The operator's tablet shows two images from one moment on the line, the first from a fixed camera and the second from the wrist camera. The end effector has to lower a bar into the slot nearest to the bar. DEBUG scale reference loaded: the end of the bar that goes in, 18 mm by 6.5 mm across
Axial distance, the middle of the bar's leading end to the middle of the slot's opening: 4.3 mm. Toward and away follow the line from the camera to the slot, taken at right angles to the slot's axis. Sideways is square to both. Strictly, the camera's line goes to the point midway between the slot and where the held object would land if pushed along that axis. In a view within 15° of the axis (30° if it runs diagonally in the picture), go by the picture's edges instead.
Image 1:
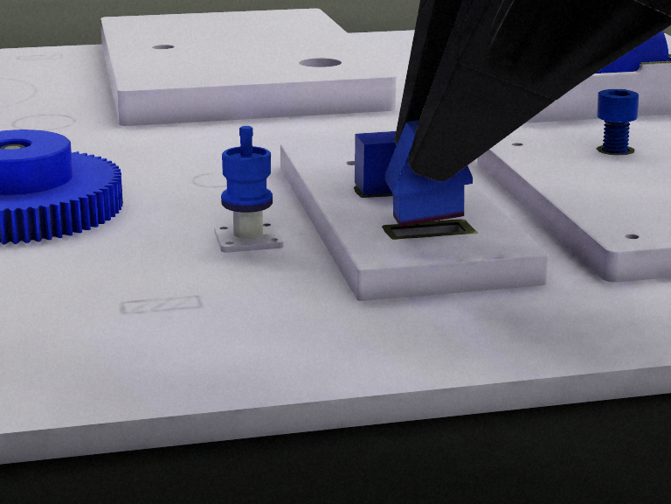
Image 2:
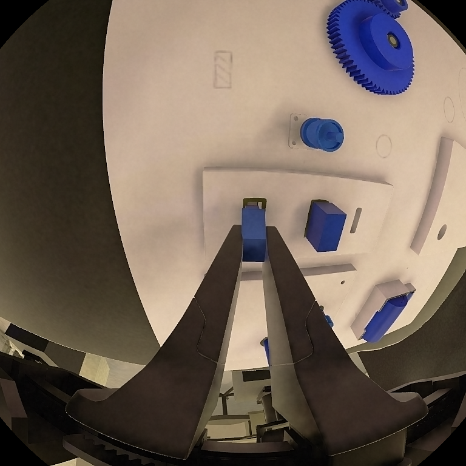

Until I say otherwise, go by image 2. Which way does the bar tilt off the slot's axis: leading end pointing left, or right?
right
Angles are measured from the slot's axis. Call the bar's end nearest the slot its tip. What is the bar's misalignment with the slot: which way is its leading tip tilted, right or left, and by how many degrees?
Right, 6 degrees
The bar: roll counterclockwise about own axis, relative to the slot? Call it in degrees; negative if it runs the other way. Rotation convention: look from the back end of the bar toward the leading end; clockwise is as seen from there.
3
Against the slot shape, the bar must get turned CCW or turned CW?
CW
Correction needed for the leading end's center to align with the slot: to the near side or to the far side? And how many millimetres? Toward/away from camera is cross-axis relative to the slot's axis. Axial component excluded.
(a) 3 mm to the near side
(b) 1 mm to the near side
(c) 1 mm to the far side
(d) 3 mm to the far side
c
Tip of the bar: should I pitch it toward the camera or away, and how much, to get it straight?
Toward, 7°
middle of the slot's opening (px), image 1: [427, 229]
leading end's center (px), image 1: [428, 215]
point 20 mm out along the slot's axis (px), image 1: [429, 157]
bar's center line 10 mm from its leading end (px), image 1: [428, 182]
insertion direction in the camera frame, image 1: [0.00, 0.94, 0.35]
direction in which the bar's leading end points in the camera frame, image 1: [0.04, 0.86, 0.50]
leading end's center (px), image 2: [251, 223]
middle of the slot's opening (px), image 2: [253, 219]
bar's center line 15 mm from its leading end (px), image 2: [252, 236]
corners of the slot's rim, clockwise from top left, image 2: [247, 201], [262, 201], [259, 236], [245, 236]
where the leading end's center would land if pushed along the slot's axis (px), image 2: [250, 219]
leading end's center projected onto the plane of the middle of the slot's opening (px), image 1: [428, 231]
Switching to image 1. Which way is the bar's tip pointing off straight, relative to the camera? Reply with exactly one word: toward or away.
away
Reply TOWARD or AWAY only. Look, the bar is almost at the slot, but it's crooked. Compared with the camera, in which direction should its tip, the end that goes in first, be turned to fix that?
TOWARD
